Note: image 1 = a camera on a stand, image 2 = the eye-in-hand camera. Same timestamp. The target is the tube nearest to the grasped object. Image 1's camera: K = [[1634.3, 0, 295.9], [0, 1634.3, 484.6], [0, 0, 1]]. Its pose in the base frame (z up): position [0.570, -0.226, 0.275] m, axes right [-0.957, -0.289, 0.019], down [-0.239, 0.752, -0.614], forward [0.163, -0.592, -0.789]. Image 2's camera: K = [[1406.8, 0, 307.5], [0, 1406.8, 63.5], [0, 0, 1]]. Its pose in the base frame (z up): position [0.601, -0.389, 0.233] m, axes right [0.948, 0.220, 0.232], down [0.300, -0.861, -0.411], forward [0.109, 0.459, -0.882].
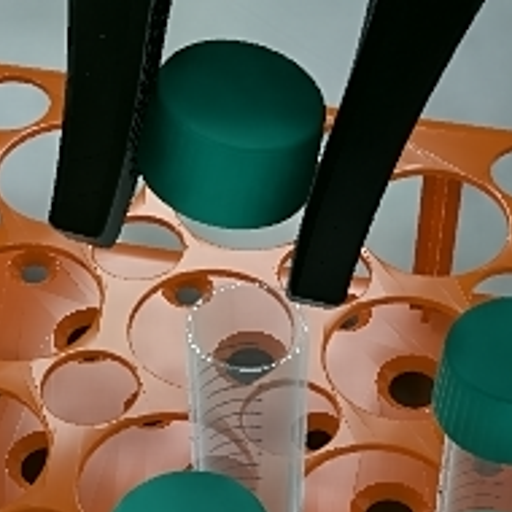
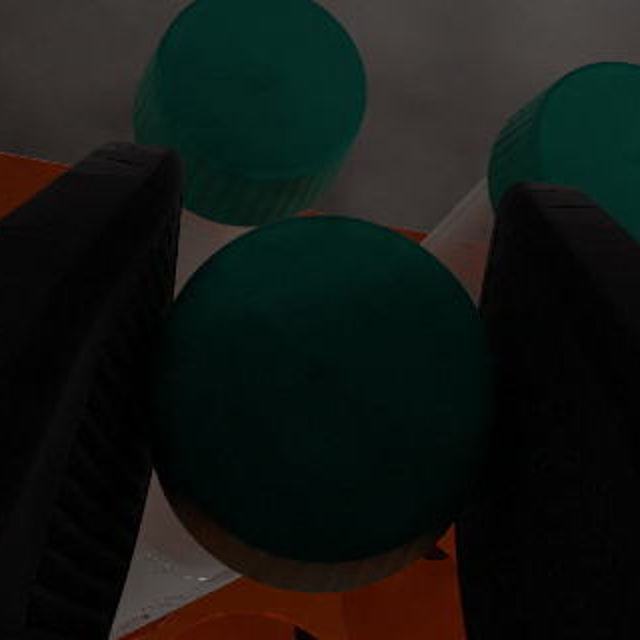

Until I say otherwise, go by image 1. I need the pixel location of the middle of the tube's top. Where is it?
(247, 326)

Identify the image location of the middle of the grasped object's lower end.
(225, 167)

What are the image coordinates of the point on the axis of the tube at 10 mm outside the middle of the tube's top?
(247, 272)

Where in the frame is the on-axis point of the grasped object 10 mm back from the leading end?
(240, 101)

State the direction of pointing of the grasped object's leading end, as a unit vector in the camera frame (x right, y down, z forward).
[-0.21, 0.59, 0.78]

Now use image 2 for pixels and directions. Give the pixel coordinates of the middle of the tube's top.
(206, 473)

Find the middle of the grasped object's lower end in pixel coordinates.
(316, 415)

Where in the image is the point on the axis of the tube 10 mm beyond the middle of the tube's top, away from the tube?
(229, 452)

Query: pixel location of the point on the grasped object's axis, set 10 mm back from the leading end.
(324, 381)

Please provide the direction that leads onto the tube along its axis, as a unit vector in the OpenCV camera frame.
[-0.23, 0.41, 0.88]

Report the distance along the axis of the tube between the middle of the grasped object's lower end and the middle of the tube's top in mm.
27 mm

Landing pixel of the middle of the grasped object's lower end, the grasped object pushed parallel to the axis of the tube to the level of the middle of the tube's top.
(237, 479)

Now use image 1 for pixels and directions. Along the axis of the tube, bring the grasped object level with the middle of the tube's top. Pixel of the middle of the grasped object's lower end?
(228, 323)

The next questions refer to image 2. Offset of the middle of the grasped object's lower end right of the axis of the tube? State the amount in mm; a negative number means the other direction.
3

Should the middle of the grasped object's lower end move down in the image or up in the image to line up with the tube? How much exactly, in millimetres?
0 mm

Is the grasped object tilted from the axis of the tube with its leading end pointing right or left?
Right

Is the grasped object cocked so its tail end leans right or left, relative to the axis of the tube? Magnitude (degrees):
Left, 10.9°

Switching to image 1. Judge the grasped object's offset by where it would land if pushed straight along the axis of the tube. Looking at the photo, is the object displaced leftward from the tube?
Yes

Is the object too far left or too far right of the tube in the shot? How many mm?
Left, 2 mm
